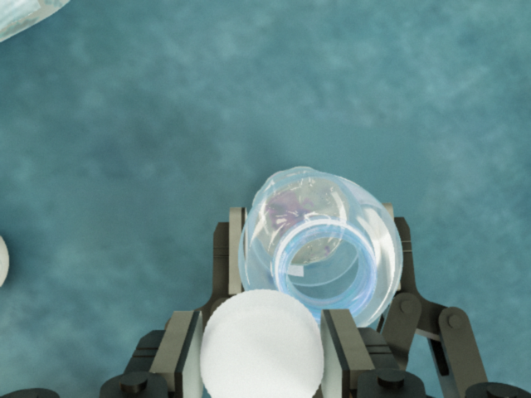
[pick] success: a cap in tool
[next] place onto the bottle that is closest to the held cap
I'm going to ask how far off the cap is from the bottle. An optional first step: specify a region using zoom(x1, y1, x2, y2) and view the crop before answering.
zoom(100, 68, 430, 398)
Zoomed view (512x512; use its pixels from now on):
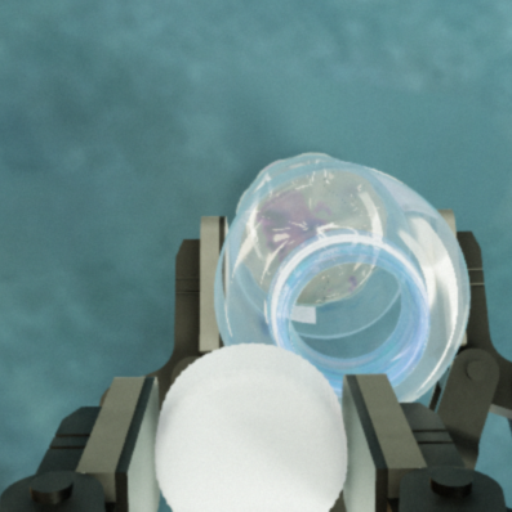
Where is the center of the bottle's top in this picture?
(355, 326)
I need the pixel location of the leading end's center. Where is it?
(251, 429)
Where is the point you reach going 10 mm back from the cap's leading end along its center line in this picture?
(251, 457)
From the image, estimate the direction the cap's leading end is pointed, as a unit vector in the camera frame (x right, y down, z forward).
[0.00, -0.21, 0.98]
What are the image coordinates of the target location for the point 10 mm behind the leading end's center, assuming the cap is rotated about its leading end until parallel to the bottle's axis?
(250, 449)
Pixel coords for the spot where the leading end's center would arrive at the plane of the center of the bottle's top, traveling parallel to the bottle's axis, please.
(252, 402)
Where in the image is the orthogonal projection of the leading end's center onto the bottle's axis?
(364, 346)
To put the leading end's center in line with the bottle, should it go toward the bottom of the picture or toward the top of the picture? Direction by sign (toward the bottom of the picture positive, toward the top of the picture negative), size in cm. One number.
-1.45
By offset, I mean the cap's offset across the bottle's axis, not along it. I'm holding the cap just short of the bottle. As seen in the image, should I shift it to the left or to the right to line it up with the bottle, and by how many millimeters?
To the right, 19.1 mm
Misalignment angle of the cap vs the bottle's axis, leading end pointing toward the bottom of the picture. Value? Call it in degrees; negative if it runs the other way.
-8
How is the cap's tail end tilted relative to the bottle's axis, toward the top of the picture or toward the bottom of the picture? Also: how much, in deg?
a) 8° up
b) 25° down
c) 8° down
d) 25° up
c
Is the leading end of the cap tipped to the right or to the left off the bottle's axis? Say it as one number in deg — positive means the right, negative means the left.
-1
